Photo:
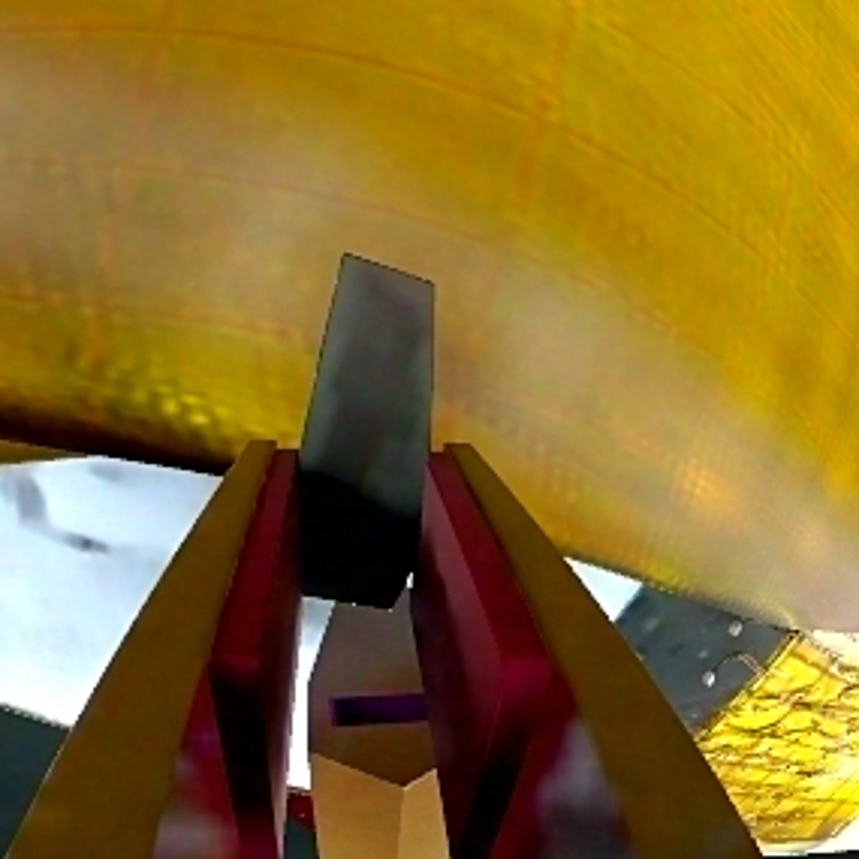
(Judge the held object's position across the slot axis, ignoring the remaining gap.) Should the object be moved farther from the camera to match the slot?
Yes

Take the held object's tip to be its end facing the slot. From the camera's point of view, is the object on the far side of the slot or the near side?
The near side

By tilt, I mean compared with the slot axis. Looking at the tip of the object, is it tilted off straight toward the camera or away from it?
Toward

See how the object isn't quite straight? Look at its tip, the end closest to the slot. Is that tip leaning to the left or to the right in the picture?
Left

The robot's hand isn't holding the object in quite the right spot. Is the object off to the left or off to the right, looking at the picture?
It's off to the left.
